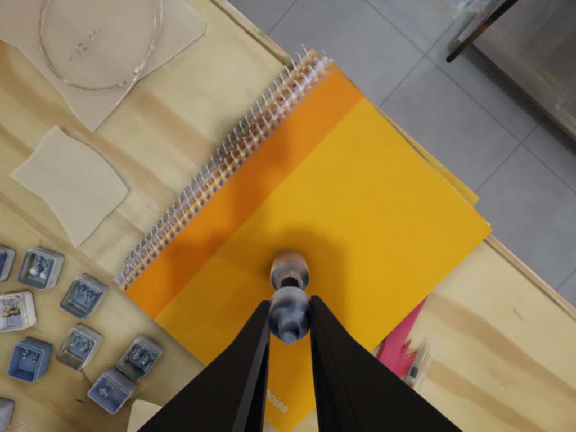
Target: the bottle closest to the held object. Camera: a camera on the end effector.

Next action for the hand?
Swing the held object's rear end 5° closer to the camera, pivoting on its leading end. Then guide it straight on.
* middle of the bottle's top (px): (289, 286)
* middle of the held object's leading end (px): (290, 306)
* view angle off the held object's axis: 26°
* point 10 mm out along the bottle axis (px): (289, 293)
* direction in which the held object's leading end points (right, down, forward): [0.02, -0.13, 0.99]
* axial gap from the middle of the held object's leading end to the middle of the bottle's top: 23.7 mm
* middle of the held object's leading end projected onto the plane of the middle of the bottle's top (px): (290, 287)
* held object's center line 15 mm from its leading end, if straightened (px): (290, 322)
